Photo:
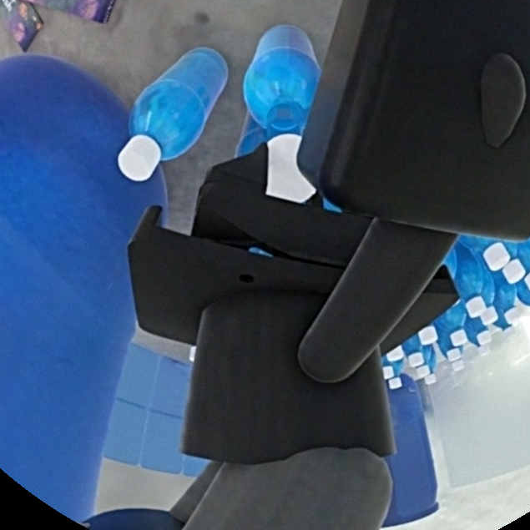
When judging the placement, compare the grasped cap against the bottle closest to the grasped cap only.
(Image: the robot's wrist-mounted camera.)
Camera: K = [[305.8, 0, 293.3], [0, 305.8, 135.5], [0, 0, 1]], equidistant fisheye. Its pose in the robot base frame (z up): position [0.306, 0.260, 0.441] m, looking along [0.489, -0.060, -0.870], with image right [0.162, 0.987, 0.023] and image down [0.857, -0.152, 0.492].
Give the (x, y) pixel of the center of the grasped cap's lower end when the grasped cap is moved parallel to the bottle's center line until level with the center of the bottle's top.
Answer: (288, 124)
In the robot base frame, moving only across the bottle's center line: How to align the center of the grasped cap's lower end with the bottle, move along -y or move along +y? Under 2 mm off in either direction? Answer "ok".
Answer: -y
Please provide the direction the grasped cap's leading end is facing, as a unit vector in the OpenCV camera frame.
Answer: [-0.01, -0.50, 0.87]
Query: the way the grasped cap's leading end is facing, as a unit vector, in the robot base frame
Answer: [-0.01, 0.02, -1.00]
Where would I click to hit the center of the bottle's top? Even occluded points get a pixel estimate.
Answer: (283, 132)
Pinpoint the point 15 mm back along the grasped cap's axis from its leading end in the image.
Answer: (288, 173)
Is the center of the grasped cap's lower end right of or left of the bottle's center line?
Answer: right
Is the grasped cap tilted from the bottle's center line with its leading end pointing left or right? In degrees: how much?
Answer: 1° right
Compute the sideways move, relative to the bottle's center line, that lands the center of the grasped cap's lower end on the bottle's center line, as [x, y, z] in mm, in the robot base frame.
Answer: [5.2, -4.1, 0.0]
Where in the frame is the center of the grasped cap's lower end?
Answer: (289, 157)
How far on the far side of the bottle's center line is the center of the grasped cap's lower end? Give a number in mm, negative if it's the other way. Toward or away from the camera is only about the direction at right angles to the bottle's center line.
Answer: -5.8
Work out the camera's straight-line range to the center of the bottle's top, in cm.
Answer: 21.2 cm
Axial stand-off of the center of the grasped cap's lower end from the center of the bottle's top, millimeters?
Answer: 40.6 mm
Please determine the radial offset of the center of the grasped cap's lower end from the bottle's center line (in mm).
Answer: 6.6
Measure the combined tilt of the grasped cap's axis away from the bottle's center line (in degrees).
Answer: 1
